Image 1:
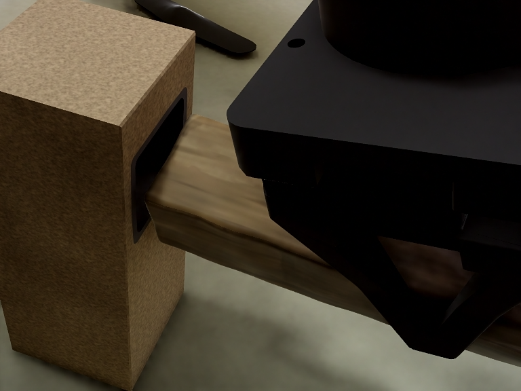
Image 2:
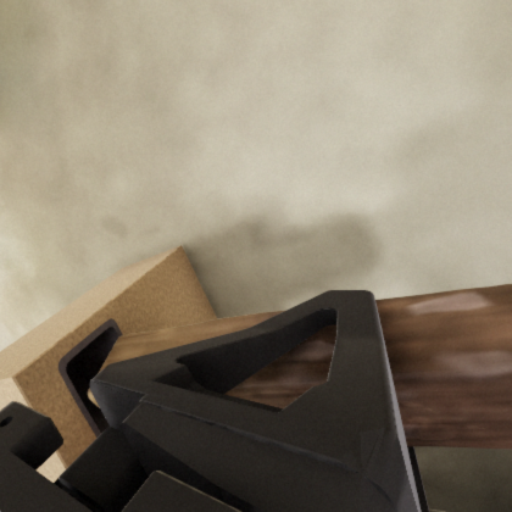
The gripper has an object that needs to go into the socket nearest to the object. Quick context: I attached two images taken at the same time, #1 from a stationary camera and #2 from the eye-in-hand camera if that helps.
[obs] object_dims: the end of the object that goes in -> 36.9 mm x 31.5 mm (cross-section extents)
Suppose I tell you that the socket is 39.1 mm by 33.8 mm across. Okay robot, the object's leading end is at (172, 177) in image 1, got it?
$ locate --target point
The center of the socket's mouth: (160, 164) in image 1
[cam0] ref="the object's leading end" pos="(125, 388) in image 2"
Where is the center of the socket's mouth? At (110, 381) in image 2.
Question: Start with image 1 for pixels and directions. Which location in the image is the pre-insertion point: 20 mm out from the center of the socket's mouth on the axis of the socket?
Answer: (216, 180)
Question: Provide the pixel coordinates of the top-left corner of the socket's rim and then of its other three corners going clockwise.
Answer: (184, 93), (181, 167), (136, 237), (134, 161)
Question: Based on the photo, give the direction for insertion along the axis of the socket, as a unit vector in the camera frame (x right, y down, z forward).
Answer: [-0.95, -0.28, 0.15]
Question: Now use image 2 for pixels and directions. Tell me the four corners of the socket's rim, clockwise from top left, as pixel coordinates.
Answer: (62, 366), (112, 323), (149, 393), (108, 447)
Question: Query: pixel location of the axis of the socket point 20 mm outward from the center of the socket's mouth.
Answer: (144, 375)
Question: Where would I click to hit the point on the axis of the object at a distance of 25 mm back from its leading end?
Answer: (172, 385)
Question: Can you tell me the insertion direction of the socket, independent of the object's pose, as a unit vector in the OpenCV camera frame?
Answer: [-0.80, 0.30, 0.52]
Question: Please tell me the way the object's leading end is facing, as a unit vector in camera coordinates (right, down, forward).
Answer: [-0.82, 0.23, 0.52]
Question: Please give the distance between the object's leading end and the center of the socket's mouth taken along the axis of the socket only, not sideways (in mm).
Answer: 6.3
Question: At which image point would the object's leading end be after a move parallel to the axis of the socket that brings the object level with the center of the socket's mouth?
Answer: (115, 390)
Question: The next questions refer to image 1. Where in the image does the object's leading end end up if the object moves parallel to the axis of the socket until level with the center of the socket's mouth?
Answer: (155, 172)
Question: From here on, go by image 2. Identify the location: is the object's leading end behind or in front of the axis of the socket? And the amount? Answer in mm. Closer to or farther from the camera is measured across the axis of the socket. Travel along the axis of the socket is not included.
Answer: 2.2 mm behind
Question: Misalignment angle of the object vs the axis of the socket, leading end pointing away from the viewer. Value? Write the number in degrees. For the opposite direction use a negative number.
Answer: -1
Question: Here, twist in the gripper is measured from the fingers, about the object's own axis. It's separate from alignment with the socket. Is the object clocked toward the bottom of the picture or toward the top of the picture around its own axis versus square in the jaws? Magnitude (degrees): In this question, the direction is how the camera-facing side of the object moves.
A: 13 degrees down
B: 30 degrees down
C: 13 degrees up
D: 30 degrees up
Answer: A
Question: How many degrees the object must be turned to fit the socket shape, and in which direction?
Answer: 18° clockwise
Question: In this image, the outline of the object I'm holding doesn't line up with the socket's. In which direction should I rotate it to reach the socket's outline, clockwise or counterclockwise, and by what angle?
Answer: Clockwise, 18°.
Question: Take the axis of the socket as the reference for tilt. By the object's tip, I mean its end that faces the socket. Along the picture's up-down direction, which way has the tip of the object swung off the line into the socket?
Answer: Upward
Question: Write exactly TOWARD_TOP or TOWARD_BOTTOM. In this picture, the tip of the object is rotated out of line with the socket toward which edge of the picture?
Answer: TOWARD_TOP
